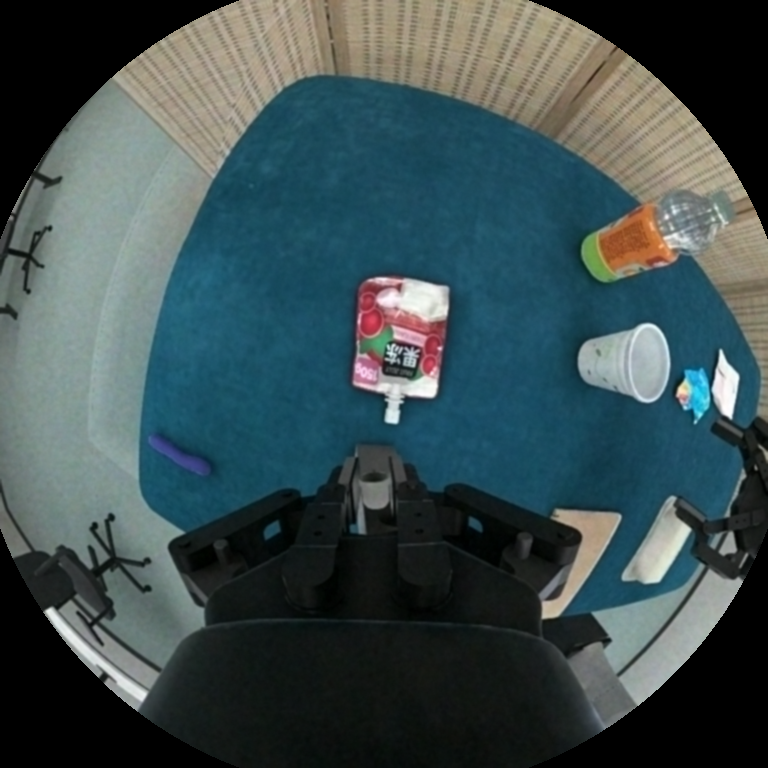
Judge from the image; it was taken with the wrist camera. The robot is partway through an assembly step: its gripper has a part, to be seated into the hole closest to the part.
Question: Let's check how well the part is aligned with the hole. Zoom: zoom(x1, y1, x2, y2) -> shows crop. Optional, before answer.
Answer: zoom(310, 460, 430, 580)
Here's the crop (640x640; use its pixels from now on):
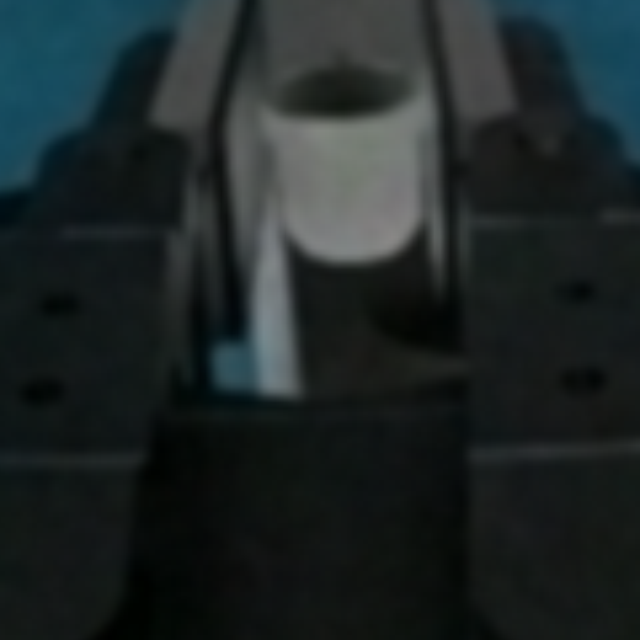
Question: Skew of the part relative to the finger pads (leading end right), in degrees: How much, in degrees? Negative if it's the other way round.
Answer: +1
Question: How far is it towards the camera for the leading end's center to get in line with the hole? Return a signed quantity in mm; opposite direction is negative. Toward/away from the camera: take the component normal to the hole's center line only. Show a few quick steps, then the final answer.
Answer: Leading end at (354, 235), hole at (457, 303)
Gap along the axis ≈ 4.7 mm
Pushed straight in, it lands at (350, 272)
Its miss has a component of 19.7 px away from the camera
Scale that way ≈ 4.77 px/mm
Offset = 19.7 / 4.77 = 4.1 mm
Answer: +4.1
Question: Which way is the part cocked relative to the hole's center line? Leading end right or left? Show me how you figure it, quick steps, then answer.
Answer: Leading end at (354, 235)
10 mm back along its center line: (348, 150)
If it were straight, that would be at (362, 151)
The difference has a component of 14.9 px left
At about 9.78 px/mm, that's 14.9 / 9.78 = 1.5 mm
Its back end leans asin(1.5 / 10) = 9° that way, so its leading end points right
Answer: right
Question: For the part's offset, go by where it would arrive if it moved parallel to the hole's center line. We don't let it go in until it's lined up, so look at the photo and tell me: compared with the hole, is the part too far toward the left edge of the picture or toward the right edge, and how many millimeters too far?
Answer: Toward the left edge, 11.4 mm
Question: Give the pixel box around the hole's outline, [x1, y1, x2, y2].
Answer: [358, 254, 556, 358]
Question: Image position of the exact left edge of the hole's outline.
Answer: (355, 293)
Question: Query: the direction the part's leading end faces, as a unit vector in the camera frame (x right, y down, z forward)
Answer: [0.06, 1.00, 0.05]
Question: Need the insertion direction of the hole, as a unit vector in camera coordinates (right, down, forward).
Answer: [-0.09, 0.99, 0.08]
